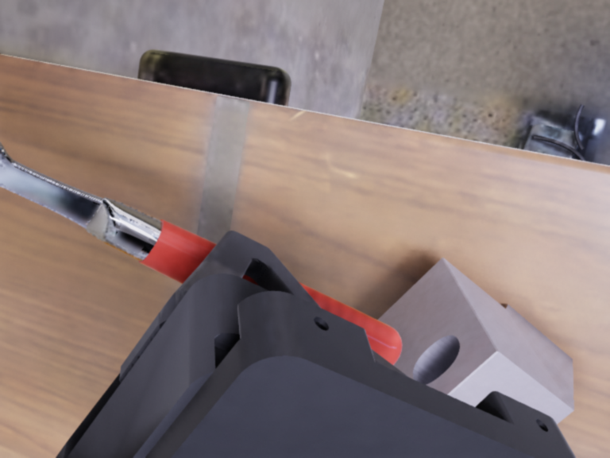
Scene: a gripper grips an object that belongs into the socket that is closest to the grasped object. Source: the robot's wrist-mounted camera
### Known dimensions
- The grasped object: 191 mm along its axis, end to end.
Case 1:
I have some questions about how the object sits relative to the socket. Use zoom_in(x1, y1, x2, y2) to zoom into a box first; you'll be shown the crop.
zoom_in(360, 310, 490, 440)
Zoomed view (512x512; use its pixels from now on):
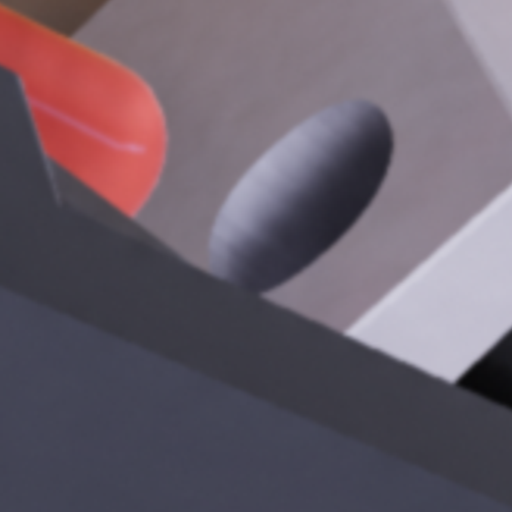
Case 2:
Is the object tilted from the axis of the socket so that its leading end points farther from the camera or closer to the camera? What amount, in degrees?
3.6° farther
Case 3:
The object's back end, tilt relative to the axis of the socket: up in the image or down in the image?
down
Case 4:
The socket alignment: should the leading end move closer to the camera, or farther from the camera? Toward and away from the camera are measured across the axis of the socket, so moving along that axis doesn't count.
closer
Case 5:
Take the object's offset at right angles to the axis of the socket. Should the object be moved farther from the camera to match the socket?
No
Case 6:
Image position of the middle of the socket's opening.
(298, 197)
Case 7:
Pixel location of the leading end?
(127, 187)
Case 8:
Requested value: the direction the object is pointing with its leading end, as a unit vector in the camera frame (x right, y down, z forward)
[0.79, 0.44, 0.42]
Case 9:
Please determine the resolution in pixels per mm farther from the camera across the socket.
7.5
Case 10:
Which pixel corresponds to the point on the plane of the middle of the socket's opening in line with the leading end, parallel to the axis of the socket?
(229, 260)
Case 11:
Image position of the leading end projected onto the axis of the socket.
(196, 122)
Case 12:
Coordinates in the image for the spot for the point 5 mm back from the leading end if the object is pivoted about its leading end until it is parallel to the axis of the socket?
(84, 156)
